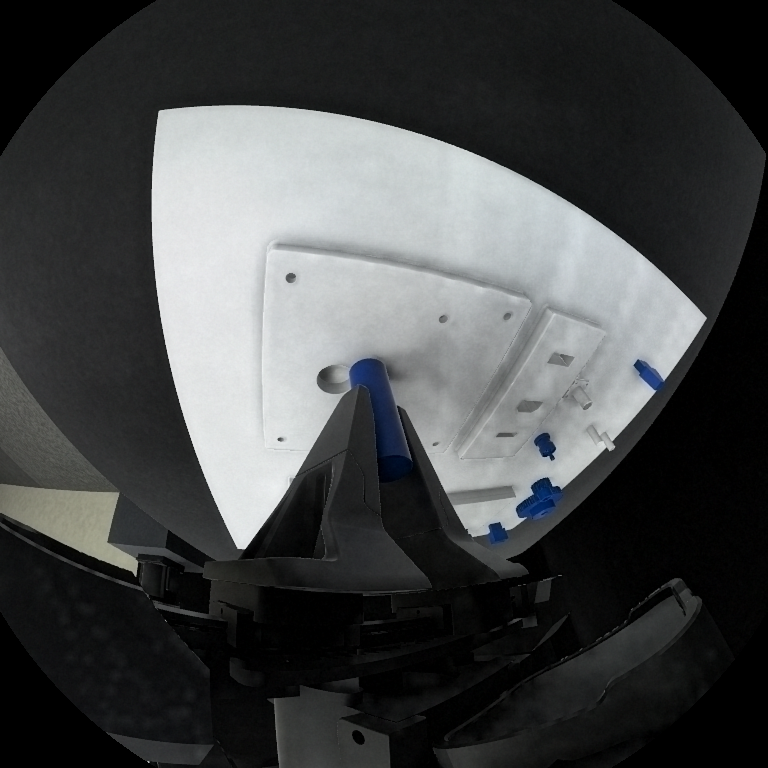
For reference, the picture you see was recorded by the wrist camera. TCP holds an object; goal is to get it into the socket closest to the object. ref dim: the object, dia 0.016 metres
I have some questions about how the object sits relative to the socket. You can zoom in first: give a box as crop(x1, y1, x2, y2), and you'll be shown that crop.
crop(270, 300, 480, 510)
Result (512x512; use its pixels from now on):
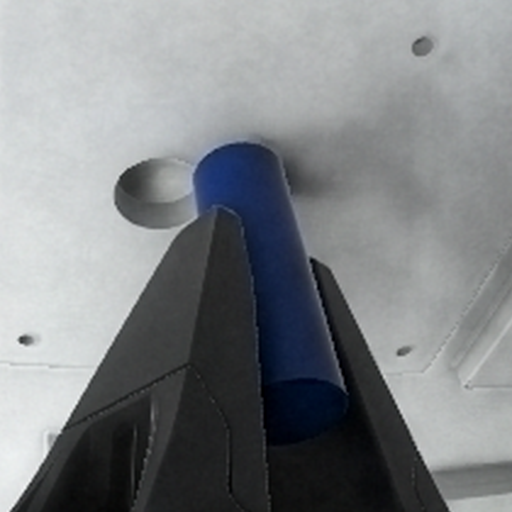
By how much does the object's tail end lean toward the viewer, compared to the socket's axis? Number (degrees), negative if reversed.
1
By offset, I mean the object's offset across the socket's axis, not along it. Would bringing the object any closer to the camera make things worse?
Yes
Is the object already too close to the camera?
Yes
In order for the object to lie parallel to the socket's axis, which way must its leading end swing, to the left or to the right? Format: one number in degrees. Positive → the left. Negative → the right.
0
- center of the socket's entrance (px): (161, 195)
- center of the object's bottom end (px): (238, 177)
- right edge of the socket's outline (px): (209, 189)
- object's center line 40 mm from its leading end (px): (277, 362)
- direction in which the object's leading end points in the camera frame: [-0.17, -0.66, 0.73]
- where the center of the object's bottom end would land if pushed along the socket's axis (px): (236, 167)
